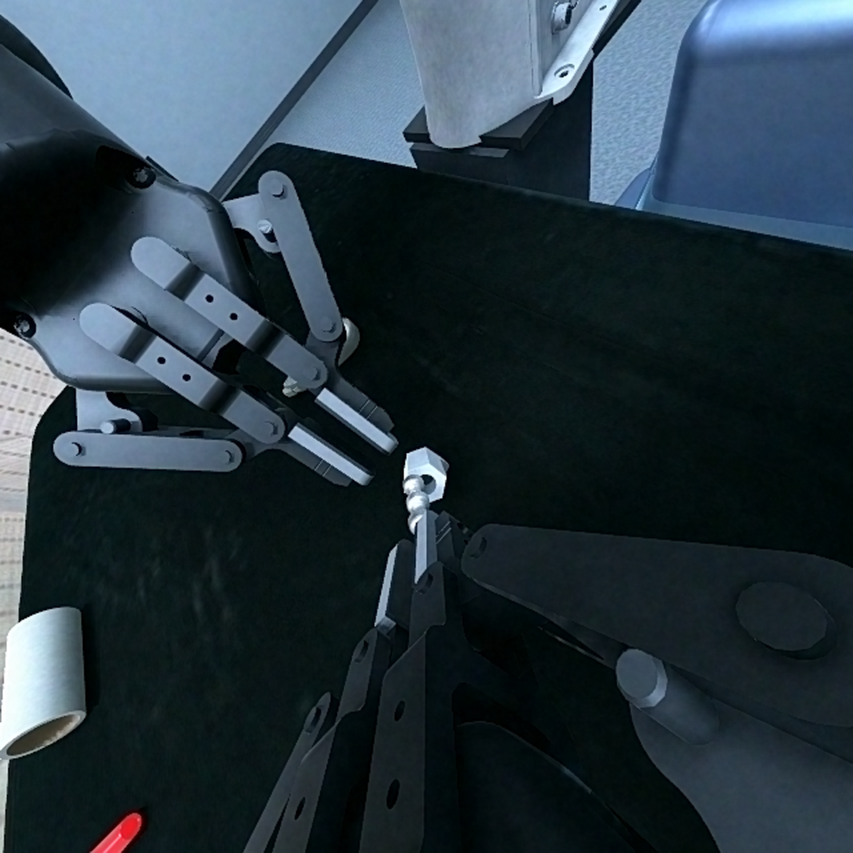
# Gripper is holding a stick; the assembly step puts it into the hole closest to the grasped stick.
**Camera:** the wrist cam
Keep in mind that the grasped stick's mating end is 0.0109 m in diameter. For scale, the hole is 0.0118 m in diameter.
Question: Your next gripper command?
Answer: Swing the stick's tail end 4° left and 9° closer to the camera, pivoting on its leading end. Shift the stick 6.3 mm right and 2.7 mm farther from the camera. Then slide it straight in.
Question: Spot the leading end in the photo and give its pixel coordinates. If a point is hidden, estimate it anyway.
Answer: (413, 483)
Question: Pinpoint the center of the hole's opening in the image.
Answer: (425, 484)
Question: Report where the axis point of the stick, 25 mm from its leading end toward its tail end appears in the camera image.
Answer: (420, 511)
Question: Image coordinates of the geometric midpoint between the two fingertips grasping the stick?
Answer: (430, 554)
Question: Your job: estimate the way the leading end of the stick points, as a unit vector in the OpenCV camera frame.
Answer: [-0.17, -0.35, 0.92]
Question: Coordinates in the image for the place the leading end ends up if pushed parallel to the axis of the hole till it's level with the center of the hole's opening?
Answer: (412, 481)
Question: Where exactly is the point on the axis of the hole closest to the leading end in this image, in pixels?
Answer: (425, 486)
